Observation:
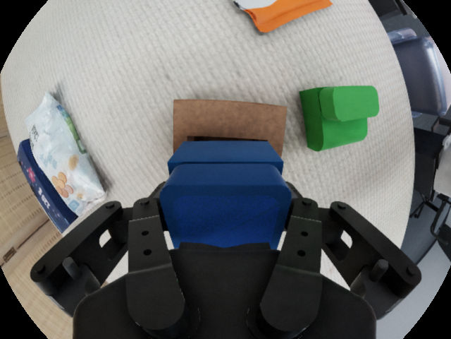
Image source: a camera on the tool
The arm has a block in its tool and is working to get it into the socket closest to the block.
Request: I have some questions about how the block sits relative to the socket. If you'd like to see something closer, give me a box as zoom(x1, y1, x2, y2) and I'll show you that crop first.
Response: zoom(120, 70, 310, 260)
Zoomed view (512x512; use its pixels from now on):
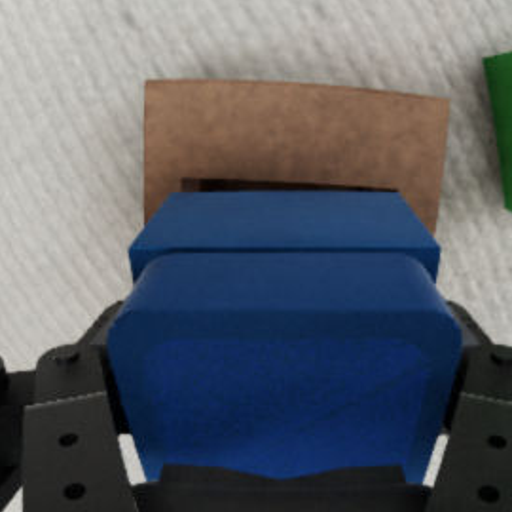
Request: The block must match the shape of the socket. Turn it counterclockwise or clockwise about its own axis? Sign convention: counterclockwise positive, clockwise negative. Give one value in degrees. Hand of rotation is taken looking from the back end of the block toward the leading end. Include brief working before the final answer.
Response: Across its leading end, its midline runs from [180, 293] to [389, 293]
Matched to the socket, that would run from [180, 288] to [388, 298]
So it's rolled about 3° counterclockwise
Final answer: -3
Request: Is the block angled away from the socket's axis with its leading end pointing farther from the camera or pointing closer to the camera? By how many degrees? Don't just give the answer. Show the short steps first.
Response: If it were straight, the block would be seen about 22° from end-on
It's seen about 30° from end-on
Its back end leans 30 - 22 = 8° farther from the camera, so its leading end points closer to the camera
Final answer: closer, 8°
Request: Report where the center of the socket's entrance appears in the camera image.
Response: [284, 286]
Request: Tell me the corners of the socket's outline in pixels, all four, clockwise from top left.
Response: [181, 177], [398, 189], [372, 376], [185, 369]
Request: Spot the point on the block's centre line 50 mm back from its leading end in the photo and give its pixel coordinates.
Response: [284, 415]
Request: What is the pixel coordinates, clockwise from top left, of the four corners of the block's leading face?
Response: [169, 193], [399, 192], [378, 374], [191, 375]
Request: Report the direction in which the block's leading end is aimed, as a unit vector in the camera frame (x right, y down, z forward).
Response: [0.00, -0.44, 0.90]
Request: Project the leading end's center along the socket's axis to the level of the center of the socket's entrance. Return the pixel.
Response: [284, 285]
